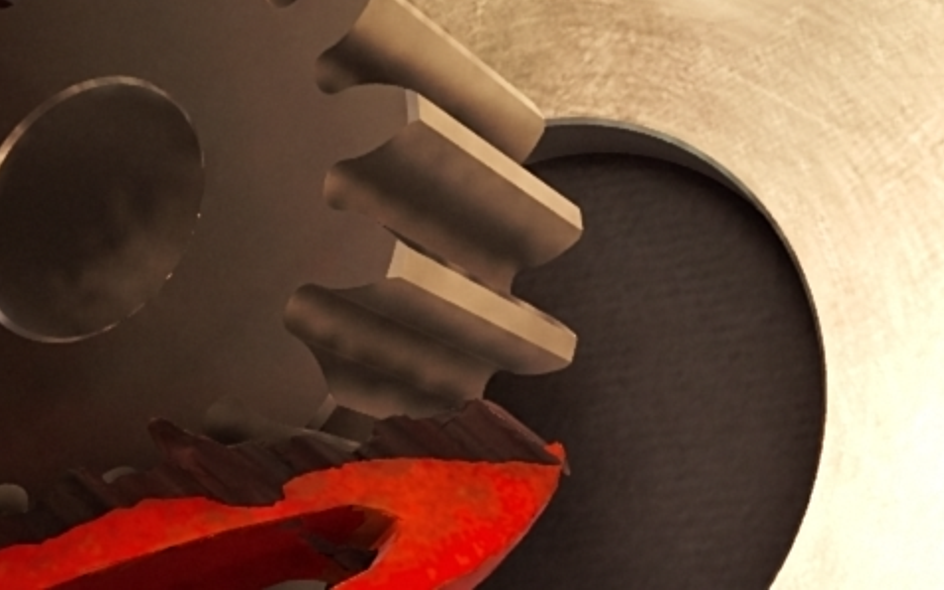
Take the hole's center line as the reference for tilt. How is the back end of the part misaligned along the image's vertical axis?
Tilted down
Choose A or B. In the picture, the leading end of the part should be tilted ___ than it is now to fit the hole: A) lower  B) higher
A
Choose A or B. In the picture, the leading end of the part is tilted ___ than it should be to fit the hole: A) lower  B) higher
B
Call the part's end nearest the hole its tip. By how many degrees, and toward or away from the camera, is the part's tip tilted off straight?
3 degrees, away from the camera.
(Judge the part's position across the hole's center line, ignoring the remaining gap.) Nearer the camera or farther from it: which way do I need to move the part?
Nearer the camera.
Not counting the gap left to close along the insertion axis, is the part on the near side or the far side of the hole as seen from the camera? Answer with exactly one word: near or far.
far
